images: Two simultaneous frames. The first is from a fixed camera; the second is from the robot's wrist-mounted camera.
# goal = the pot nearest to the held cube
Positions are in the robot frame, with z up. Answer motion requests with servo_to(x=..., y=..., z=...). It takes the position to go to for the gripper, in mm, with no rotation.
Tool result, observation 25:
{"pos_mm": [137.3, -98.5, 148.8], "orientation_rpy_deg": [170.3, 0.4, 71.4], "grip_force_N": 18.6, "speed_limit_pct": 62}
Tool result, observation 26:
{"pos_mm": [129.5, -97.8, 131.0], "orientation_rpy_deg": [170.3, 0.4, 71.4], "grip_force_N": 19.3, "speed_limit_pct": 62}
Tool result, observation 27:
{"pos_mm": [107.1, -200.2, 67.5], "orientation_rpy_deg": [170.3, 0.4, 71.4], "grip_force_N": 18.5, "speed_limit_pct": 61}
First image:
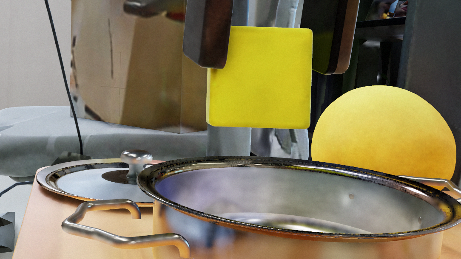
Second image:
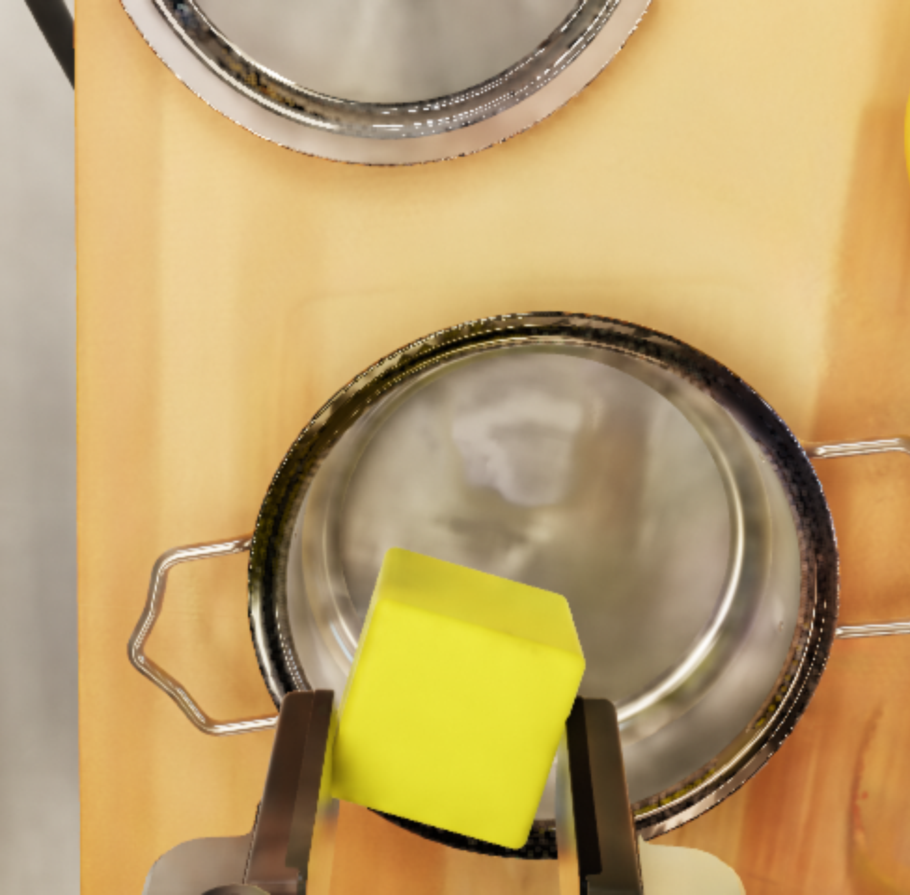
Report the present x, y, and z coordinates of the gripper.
[107.1, -200.2, 67.5]
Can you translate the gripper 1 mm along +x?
servo_to(x=108.1, y=-200.2, z=67.5)
